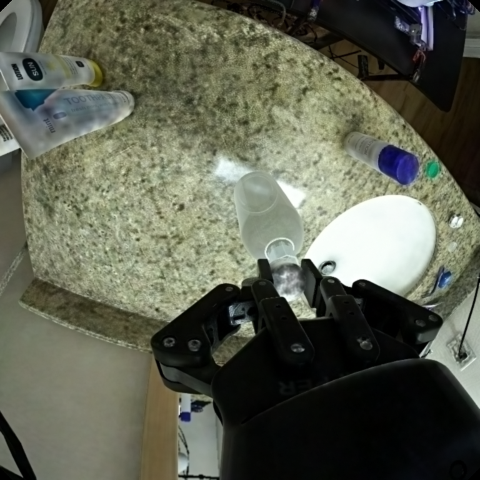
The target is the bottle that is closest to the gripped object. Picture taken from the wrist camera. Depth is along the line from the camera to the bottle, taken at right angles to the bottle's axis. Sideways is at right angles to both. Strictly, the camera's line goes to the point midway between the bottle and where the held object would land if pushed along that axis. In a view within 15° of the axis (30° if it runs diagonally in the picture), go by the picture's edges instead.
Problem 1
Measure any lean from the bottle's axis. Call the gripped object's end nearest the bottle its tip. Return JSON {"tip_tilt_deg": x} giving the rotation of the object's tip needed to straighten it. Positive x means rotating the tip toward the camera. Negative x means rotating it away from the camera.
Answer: {"tip_tilt_deg": 28.9}
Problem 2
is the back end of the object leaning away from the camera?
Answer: no
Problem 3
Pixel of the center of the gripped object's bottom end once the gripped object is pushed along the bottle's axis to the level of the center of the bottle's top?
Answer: x=279, y=266
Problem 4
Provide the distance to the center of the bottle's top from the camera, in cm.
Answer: 18.9 cm
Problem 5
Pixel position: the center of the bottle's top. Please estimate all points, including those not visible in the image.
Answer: x=285, y=265
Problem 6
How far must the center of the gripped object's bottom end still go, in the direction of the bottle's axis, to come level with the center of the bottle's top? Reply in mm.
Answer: 11.3 mm
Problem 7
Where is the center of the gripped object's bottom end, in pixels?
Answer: x=282, y=276
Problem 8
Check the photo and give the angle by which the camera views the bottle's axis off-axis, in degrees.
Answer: 43.0
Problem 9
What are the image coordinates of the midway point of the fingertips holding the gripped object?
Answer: x=283, y=269
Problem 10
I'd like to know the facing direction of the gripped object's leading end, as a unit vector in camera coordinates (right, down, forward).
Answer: [0.01, -0.08, 1.00]
